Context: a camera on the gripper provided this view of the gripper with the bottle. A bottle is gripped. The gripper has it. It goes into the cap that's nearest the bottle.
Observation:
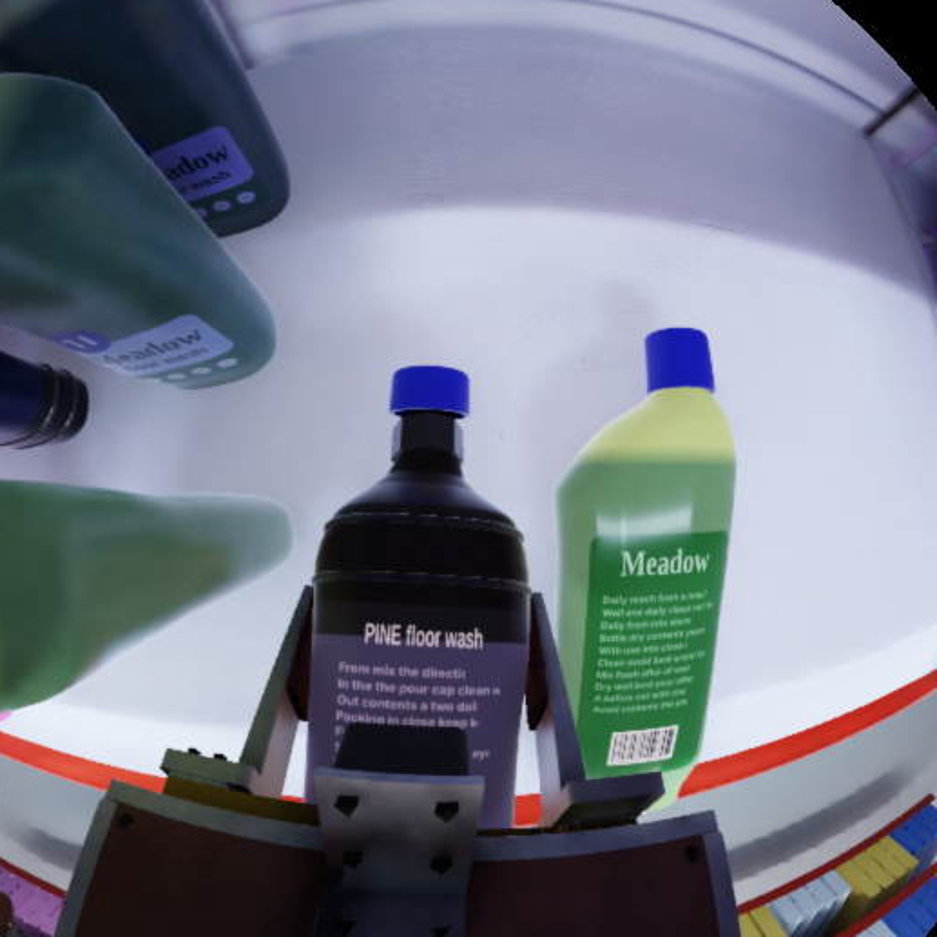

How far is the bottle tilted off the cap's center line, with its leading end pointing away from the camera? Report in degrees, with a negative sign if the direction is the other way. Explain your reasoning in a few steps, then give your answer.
If it were straight, the bottle would be seen about 84° from end-on
It's seen about 61° from end-on
Its tail end leans 84 - 61 = 23° toward the camera, so its leading end points away from the camera
Answer: +23
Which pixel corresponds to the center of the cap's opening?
[429, 414]
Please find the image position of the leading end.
[427, 429]
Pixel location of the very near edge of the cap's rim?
[429, 409]
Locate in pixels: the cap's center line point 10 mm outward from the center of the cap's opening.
[428, 439]
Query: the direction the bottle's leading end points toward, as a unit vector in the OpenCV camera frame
[0.06, -0.95, 0.32]
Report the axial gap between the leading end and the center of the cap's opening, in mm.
6.7 mm
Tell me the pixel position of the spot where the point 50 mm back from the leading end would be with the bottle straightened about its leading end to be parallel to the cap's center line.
[422, 557]
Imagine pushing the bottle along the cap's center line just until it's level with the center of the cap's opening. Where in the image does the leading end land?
[428, 412]
